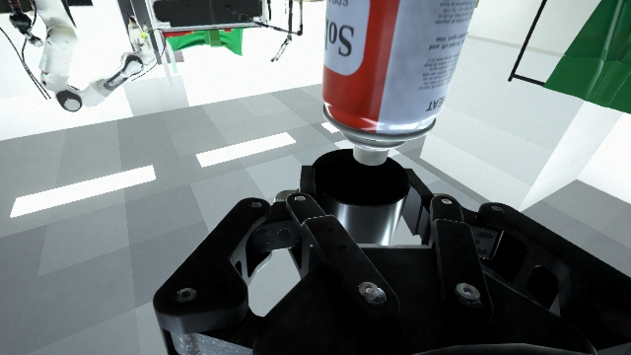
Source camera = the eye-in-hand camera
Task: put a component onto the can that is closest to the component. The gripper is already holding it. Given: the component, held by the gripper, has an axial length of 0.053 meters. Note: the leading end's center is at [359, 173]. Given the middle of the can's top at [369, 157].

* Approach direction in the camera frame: [0.02, -0.81, -0.59]
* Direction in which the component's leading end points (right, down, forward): [0.02, -0.81, -0.59]
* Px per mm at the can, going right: 2.0
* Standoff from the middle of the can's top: 10.8 mm
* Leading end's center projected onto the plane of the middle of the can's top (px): [362, 156]
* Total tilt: 0 degrees
